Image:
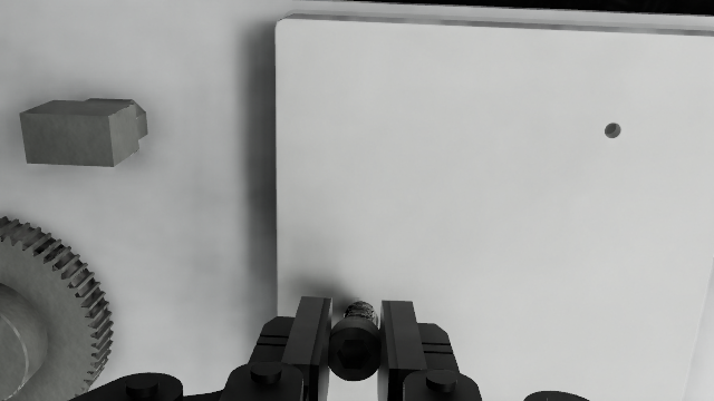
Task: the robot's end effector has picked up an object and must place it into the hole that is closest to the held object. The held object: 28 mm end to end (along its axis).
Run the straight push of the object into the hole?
No. Tilt the object's tail end 12 degrees farther from the camera, pivoting on its leading end. Move the object 2.0 mm farther from the camera. Then push it straight in.
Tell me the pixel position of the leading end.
x=360, y=316
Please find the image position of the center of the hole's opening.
x=360, y=321
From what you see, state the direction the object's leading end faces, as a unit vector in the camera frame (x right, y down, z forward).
[0.06, -0.13, 0.99]
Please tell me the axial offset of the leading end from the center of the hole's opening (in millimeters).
1.1
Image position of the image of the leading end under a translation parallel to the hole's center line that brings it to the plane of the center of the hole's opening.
x=361, y=313
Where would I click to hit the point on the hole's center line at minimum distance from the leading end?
x=360, y=323
